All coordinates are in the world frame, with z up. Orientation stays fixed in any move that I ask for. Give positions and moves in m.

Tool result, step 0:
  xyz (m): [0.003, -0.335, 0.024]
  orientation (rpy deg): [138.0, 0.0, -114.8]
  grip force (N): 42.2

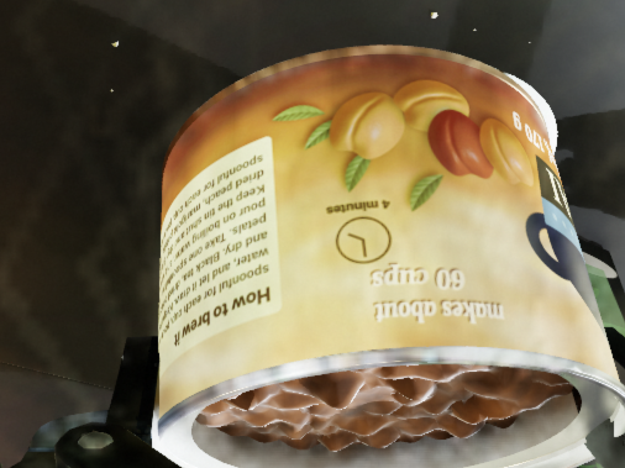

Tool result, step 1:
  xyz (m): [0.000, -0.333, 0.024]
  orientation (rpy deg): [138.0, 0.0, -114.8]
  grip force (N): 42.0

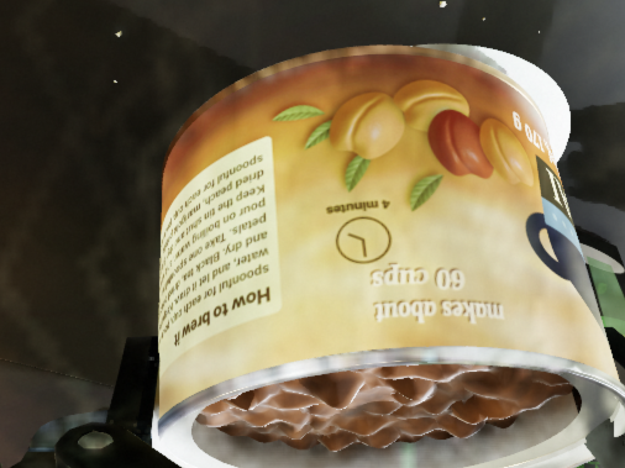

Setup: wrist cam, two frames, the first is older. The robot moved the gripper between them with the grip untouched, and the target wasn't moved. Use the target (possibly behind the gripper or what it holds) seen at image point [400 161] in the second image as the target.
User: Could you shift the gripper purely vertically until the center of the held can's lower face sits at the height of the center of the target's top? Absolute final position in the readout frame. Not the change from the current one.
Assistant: [0.000, -0.333, 0.022]
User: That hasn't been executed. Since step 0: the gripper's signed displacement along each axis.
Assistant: [-0.003, 0.002, 0.000]
